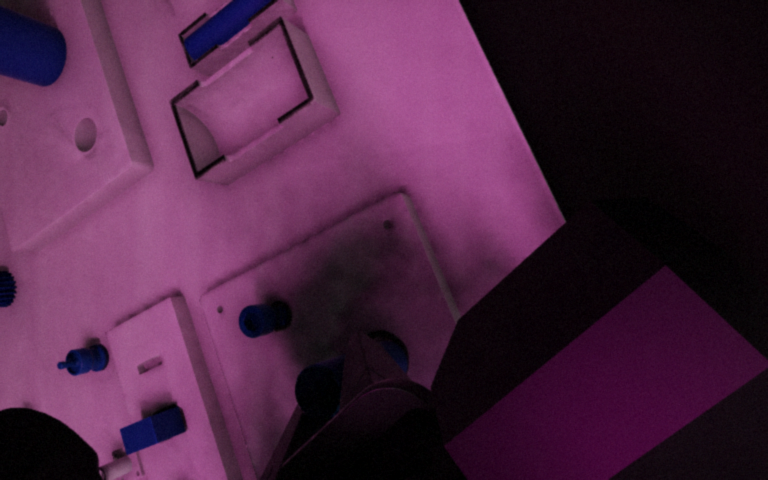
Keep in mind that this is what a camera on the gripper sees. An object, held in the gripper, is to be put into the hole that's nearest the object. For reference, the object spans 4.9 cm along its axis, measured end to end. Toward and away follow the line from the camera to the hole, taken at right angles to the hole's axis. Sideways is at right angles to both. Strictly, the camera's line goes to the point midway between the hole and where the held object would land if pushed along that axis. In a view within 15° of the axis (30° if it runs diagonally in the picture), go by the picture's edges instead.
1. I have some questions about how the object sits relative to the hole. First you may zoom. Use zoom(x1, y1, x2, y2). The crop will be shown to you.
zoom(290, 290, 460, 460)
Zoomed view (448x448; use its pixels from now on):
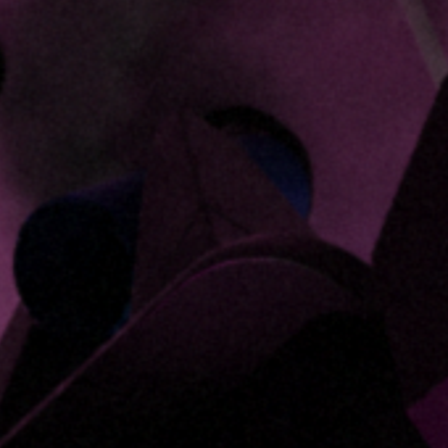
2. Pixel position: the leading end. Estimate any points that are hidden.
[260, 190]
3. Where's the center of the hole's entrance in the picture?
[243, 183]
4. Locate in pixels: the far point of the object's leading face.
[216, 212]
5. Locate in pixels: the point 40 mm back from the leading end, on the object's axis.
[116, 252]
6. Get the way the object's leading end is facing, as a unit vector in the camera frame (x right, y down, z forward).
[0.43, 0.04, 0.90]
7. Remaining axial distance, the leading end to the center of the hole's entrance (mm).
1.9 mm
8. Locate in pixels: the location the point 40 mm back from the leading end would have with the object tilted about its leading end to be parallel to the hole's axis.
[119, 261]
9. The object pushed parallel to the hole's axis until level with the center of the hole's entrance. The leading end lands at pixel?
[266, 187]
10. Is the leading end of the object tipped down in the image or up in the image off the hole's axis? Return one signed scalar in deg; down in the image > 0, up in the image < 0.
2
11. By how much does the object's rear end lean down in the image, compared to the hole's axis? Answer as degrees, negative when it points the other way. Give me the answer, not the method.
-2
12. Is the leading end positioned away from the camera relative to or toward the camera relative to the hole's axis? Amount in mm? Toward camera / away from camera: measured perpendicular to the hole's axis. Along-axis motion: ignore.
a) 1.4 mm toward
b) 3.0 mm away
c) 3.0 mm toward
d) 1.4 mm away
c
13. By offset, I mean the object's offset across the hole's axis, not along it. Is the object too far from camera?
No
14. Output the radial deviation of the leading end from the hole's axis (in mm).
3.5 mm
